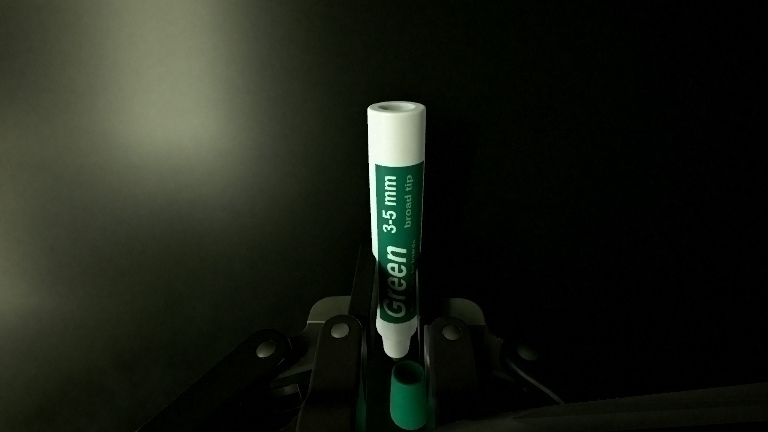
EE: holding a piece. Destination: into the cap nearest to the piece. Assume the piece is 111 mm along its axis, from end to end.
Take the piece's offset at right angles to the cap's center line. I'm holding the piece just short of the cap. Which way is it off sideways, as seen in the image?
Left.
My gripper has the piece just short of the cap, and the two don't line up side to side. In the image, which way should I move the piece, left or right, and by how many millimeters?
Right, 5.7 mm
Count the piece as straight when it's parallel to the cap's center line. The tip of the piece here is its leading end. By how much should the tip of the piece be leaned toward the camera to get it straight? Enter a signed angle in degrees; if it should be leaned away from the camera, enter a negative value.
11°
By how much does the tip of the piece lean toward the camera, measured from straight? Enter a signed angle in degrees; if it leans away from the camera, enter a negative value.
-11°
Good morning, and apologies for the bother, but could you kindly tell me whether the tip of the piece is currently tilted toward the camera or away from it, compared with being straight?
Away
